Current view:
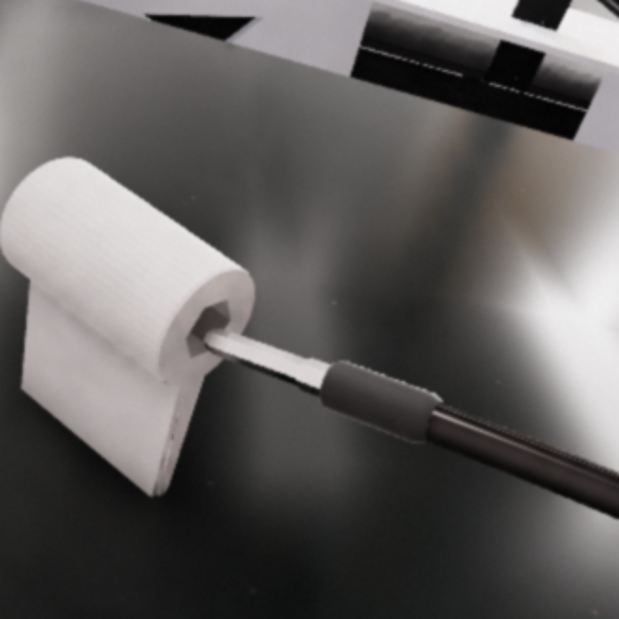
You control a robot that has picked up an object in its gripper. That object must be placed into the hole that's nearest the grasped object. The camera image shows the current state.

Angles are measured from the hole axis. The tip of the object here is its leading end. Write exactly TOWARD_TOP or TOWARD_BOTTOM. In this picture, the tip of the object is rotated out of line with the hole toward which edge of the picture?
TOWARD_BOTTOM

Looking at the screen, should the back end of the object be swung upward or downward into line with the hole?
downward

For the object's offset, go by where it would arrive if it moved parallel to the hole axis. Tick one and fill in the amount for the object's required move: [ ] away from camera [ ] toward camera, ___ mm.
Away from camera, 3 mm

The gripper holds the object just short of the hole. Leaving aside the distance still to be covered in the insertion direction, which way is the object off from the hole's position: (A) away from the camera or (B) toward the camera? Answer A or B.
B

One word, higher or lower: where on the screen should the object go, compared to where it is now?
higher

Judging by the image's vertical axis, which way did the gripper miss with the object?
Down

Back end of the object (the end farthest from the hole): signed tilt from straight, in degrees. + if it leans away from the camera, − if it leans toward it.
-4°

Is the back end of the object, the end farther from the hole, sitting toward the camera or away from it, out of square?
Toward the camera
